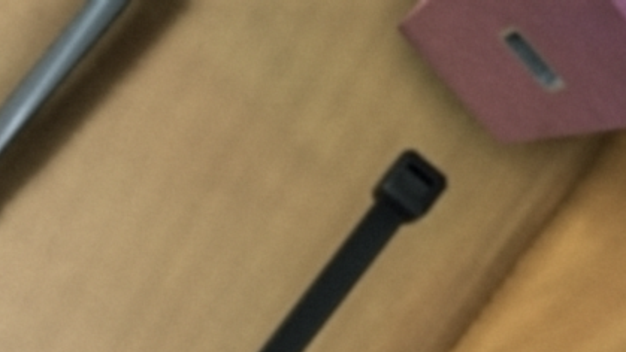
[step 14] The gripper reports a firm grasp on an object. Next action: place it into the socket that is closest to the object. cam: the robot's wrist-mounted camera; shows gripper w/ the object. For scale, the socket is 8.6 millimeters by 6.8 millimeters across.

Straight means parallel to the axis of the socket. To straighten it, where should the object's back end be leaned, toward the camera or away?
It should be leaned away from the camera.
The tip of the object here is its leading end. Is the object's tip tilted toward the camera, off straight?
No.
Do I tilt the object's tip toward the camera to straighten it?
Yes.
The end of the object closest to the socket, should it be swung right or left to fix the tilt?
It should be swung right.
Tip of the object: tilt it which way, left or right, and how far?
4° to the right
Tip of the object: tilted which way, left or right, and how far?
4° to the left
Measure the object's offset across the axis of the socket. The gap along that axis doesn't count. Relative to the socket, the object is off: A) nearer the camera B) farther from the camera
A
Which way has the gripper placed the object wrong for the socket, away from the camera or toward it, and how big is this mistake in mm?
Toward the camera, 1.6 mm.
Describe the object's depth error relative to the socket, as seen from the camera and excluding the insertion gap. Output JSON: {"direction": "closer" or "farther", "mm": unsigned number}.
{"direction": "closer", "mm": 1.6}
